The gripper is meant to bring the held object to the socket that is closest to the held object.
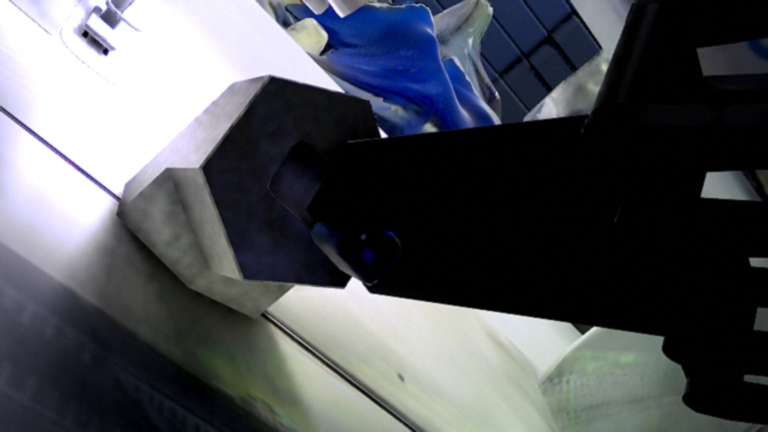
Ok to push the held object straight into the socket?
No. Tilt the held object's rear end 9.2° up in the image, pivoting on its leading end. Turn it 4.9° counterclockwise, as seen from its rear end. Move the held object 11.7 mm up in the image and 3.4 mm toward the camera. Then push it straight in.
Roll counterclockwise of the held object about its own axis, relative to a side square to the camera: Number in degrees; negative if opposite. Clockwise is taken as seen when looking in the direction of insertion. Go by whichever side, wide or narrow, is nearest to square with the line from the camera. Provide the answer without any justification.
-18.9
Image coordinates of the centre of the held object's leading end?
(343, 234)
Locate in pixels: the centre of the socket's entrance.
(309, 186)
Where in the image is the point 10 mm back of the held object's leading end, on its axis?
(362, 244)
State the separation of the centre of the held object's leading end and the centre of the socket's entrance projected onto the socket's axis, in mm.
13.8 mm
